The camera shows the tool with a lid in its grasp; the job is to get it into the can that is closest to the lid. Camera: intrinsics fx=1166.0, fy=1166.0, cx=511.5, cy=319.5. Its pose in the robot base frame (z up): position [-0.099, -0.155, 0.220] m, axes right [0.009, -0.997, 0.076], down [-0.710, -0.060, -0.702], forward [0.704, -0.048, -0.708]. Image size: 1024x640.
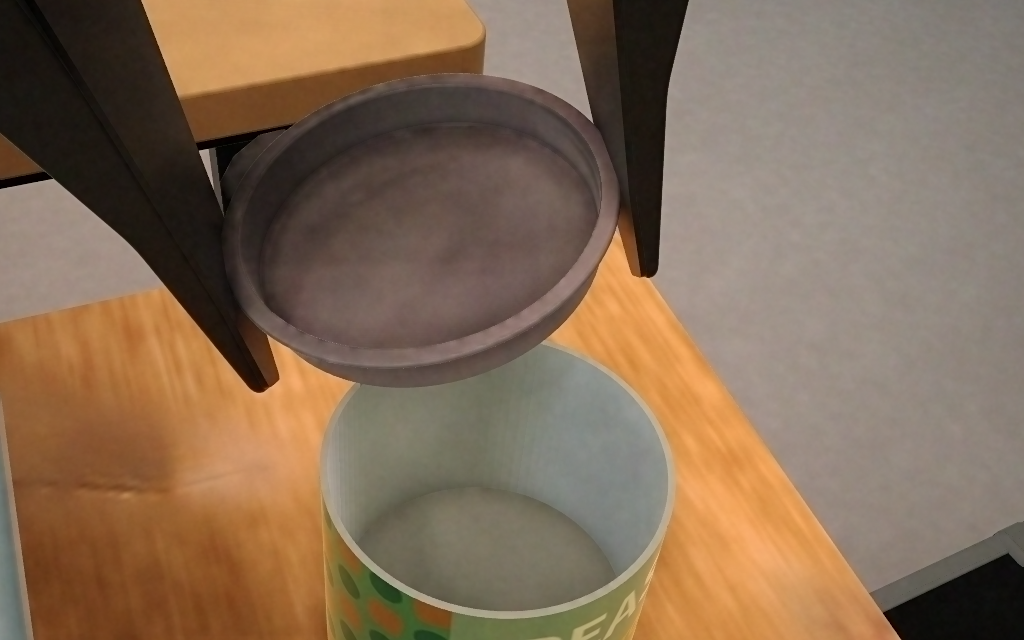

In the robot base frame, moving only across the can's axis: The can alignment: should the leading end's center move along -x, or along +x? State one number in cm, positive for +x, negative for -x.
-2.1
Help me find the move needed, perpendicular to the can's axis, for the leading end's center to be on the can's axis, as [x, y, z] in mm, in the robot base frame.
[-20.6, -14.3, 0.0]
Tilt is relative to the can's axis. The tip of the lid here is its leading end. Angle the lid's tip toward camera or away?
toward
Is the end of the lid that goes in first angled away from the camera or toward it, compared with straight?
away
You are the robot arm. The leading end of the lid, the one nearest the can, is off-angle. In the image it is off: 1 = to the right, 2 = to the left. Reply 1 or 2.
1
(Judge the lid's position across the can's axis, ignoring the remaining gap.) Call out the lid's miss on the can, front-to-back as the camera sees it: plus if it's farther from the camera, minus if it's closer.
+20 mm
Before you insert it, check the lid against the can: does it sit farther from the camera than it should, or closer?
Farther
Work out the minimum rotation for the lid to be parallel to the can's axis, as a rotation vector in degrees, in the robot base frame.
[12, 5, 0]
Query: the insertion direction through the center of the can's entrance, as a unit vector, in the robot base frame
[0.00, 0.00, -1.00]
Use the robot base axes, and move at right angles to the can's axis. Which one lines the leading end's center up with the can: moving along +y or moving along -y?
-y
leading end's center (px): (429, 246)
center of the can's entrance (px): (498, 461)
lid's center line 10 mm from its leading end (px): (418, 205)
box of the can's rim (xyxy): [327, 339, 668, 611]
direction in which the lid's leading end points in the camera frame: [0.14, 0.63, 0.76]
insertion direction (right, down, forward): [-0.08, 0.70, 0.71]
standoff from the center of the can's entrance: 3.2 cm
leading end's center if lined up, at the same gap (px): (512, 338)
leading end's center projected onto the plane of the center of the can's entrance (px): (425, 371)
